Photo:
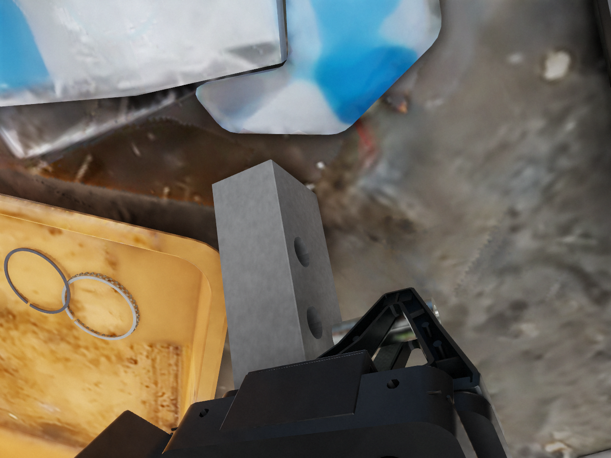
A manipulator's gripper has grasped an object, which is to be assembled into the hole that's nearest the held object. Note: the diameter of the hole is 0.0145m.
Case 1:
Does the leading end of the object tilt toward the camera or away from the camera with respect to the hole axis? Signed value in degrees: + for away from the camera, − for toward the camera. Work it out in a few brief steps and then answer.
Leading end at [339, 339]
30 mm back along its center line: [407, 322]
If it were straight, that would be at [407, 322]
The difference has a component of 0.2 px away from the camera
At about 0.55 px/mm, that's 0.2 / 0.55 = 0.4 mm
Its back end leans asin(0.4 / 30) = 1° that way, so its leading end points toward the camera
Final answer: -1
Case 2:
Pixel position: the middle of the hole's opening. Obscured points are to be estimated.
[314, 322]
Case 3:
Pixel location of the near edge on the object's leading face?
[333, 341]
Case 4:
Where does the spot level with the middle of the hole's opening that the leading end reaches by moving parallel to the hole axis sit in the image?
[321, 344]
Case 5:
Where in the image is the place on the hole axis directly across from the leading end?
[331, 317]
